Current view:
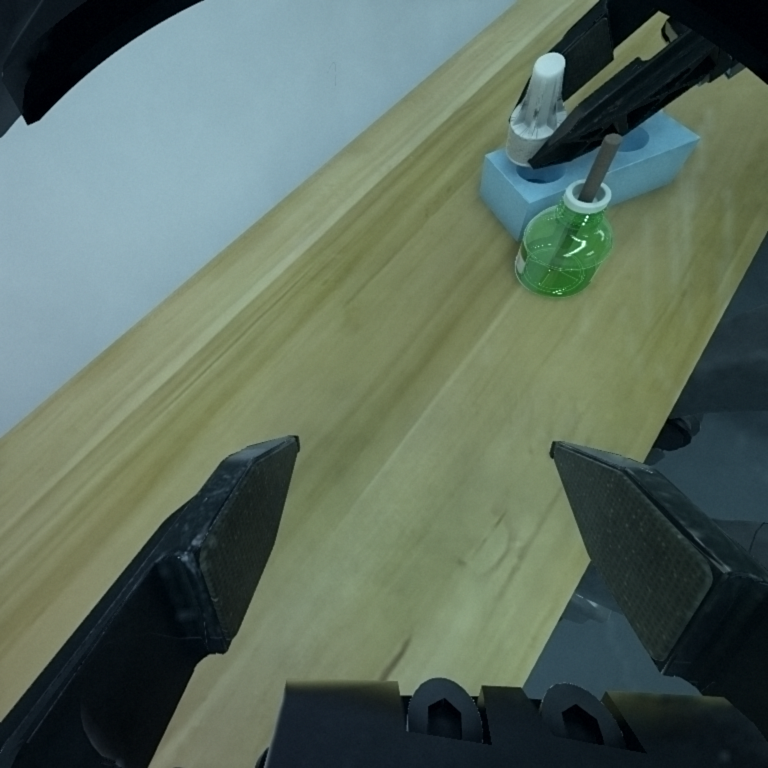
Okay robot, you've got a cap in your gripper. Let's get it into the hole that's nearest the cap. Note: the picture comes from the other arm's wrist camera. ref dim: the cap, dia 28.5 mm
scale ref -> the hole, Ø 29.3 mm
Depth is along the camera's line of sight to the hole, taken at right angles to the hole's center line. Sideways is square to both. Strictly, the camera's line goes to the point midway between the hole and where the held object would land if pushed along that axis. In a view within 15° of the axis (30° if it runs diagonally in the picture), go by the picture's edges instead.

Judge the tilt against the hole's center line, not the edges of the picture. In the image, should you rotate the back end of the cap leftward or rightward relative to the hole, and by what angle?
Rightward, 2°
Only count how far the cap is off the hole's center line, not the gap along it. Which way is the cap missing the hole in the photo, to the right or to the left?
It's missing it to the left.
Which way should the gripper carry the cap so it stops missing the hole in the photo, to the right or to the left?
It should carry it to the right.
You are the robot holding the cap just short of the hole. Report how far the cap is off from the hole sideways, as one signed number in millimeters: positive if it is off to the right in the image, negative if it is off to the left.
-8.6 mm
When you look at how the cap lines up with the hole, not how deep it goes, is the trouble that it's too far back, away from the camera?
No
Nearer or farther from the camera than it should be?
nearer
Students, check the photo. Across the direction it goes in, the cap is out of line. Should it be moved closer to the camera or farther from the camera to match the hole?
Farther
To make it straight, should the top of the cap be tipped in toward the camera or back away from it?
It should be tipped 14 degrees back away from the camera.
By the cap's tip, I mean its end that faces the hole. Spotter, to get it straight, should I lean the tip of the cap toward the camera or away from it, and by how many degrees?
Toward the camera, 14°
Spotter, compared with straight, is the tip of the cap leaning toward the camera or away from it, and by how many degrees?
Away from the camera, 14°
